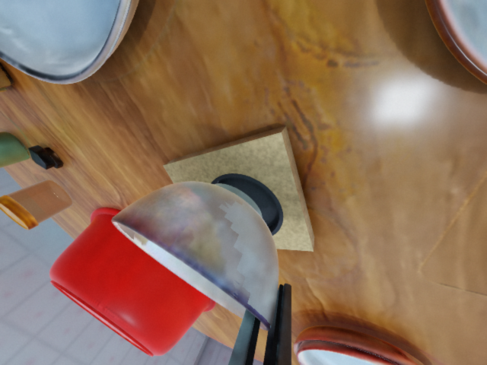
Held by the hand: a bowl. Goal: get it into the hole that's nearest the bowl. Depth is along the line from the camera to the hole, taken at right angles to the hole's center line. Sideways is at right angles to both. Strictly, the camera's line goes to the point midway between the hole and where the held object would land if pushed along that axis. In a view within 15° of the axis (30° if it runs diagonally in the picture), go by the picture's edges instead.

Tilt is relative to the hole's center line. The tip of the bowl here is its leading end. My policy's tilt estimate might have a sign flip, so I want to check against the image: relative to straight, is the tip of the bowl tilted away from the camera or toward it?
The tip is tilted toward the camera.

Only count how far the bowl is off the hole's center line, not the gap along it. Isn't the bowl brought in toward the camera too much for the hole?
Yes

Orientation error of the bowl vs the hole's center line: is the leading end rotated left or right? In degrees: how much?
1 deg right

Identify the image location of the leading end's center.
(234, 206)

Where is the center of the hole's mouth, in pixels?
(242, 209)

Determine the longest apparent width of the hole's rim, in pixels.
75

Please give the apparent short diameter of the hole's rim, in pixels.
52

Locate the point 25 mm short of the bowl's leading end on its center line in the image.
(218, 229)

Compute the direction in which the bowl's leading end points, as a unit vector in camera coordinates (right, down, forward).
[0.47, -0.65, 0.60]

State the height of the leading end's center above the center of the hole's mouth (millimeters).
26.9

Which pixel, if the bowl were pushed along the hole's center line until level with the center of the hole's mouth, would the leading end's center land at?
(245, 190)

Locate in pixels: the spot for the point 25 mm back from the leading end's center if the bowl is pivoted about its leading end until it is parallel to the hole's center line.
(220, 226)
